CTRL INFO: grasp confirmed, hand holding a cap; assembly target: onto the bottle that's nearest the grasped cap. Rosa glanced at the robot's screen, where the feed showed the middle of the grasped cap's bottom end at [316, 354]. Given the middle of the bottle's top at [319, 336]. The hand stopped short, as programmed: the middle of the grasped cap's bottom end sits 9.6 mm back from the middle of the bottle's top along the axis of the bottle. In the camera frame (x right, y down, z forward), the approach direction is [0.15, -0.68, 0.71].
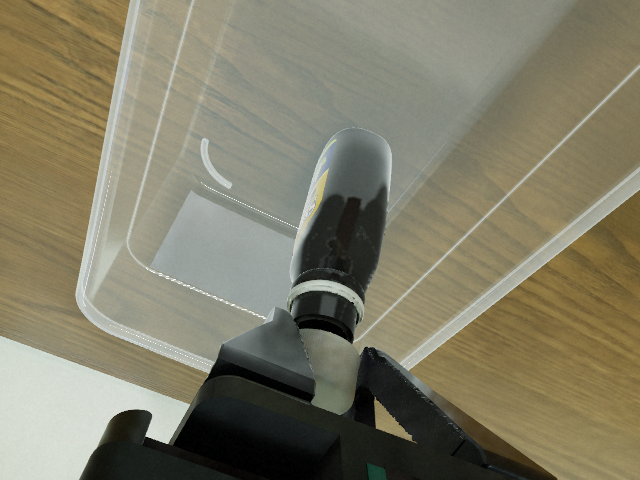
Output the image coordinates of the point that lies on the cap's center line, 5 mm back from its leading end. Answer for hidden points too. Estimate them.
[314, 367]
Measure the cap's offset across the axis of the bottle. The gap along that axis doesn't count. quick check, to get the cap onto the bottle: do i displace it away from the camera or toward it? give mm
away from the camera, 2.9 mm
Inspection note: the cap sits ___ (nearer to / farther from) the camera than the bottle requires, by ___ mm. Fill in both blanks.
Nearer to, 2.9 mm
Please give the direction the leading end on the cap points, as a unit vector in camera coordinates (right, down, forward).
[0.16, -0.68, 0.72]
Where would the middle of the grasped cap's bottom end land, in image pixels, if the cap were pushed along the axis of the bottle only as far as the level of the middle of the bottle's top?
[321, 331]
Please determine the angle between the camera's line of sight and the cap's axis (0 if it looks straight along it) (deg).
56.9°
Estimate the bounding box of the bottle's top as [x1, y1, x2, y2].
[286, 315, 353, 355]
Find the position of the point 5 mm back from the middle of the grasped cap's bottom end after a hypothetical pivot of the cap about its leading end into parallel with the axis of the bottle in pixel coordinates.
[314, 367]
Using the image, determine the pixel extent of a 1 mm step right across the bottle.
2.8
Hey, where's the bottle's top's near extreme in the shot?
[323, 315]
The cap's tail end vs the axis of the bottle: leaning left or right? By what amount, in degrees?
left, 0.9°
